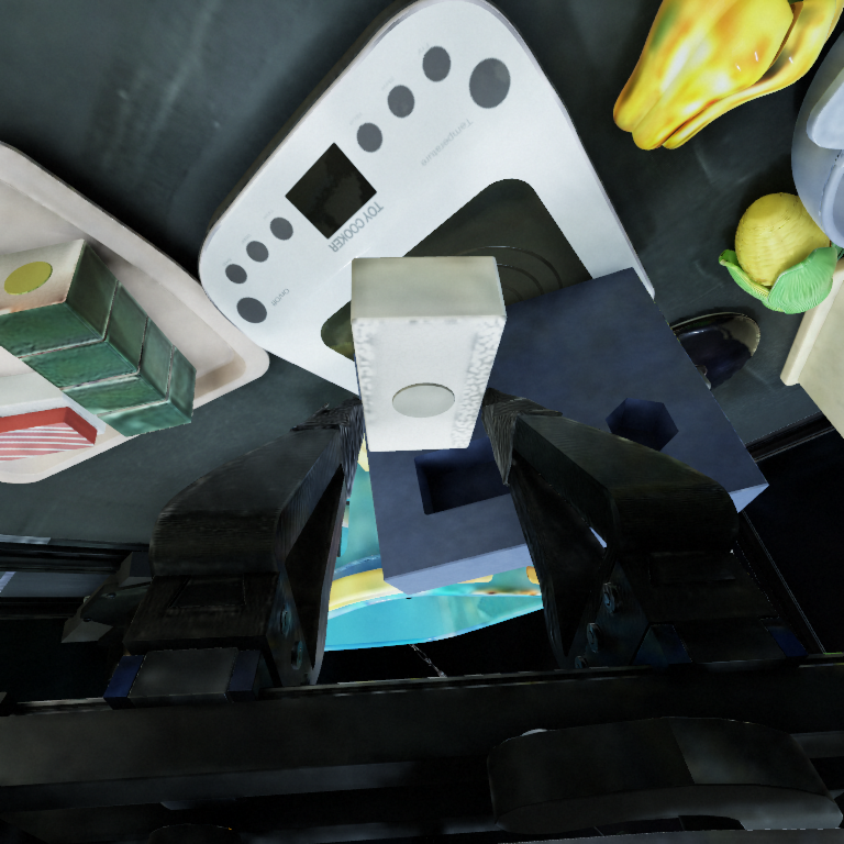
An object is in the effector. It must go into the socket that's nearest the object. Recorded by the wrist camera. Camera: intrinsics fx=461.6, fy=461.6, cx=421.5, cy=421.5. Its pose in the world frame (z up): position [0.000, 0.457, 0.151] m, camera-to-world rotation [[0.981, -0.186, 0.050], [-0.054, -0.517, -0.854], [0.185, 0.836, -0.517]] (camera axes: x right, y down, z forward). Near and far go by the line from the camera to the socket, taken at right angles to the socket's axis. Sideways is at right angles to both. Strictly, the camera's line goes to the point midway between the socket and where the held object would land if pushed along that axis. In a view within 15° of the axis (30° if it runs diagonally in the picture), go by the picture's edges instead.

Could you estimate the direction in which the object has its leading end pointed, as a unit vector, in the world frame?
[-0.09, -0.99, -0.06]

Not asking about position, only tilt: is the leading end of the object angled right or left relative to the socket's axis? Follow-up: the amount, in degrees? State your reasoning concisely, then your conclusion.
Leading end at [417, 425]
50 mm back along its center line: [423, 341]
If it were straight, that would be at [373, 343]
The difference has a component of 45.5 px right
At about 3.54 px/mm, that's 45.5 / 3.54 = 12.9 mm
Its rear end leans asin(12.9 / 50) = 15° that way, so its leading end points left
Answer: 15° left

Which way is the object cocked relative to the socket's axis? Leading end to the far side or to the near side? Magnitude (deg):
6° to the far side

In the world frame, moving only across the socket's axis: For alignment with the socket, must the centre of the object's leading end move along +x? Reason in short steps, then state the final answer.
Move right ≈ 10.1 mm, along [0.97, 0.19, -0.18]
Move to the far side ≈ -15.1 mm, along [-0.18, -0.03, -0.98]
x: 10.1 × 0.97 + -15.1 × -0.18 = 12.5 mm
Answer: Yes

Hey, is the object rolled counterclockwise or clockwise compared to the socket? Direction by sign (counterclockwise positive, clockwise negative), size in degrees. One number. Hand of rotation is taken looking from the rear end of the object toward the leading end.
-7

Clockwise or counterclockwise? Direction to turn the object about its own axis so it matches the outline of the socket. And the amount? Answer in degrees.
7° counterclockwise

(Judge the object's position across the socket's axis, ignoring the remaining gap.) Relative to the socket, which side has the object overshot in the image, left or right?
Left

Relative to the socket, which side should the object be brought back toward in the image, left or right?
Right

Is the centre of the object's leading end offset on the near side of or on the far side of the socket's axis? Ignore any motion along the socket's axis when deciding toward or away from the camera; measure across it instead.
Far side

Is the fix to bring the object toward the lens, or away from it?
Toward the lens, 15.1 mm.

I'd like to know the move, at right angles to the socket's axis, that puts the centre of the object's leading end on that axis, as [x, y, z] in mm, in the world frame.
[12.4, 2.4, 13.0]

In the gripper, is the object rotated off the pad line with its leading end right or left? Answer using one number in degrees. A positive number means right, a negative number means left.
-1

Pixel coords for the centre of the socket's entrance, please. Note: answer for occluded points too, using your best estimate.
[468, 472]

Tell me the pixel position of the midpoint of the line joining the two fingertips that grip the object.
[421, 400]

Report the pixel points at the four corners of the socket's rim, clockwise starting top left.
[413, 457], [509, 430], [528, 488], [424, 515]

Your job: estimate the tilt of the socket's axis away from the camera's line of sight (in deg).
24

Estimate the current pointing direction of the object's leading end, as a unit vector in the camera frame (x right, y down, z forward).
[-0.04, 0.48, 0.88]

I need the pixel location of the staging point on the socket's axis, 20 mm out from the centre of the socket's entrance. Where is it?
[459, 451]

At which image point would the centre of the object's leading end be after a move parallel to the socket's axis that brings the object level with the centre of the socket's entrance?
[431, 452]
